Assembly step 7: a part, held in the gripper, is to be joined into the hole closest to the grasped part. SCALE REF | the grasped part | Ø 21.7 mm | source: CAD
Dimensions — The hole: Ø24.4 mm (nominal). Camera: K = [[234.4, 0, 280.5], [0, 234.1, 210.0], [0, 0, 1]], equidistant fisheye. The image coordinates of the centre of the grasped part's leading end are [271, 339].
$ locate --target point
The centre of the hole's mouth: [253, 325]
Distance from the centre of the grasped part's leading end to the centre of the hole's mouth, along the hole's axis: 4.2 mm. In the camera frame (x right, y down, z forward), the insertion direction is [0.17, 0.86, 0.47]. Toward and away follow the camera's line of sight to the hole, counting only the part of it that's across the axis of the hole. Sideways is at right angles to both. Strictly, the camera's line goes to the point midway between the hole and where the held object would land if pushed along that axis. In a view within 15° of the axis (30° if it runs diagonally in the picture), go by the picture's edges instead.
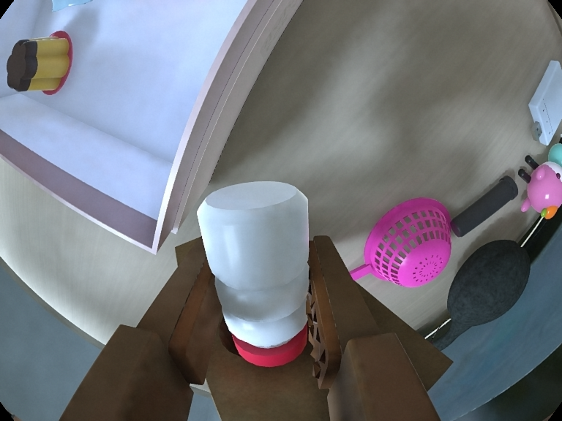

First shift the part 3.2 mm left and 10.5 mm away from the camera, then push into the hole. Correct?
Not yet. Swing the part's rear end 8° left and 4° toward the camera, pivoting on its leading end. Then make that move, and push it straight in.
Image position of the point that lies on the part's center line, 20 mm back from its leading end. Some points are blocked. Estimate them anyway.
[263, 289]
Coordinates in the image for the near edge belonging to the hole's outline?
[266, 354]
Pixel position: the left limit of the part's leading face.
[236, 349]
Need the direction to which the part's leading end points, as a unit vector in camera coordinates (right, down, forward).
[0.07, 0.93, 0.36]
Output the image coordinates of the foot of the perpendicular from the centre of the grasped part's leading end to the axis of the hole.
[250, 318]
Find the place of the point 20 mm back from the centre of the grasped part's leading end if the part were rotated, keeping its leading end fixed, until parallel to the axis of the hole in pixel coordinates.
[253, 297]
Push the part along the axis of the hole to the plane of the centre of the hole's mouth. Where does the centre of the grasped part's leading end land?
[273, 345]
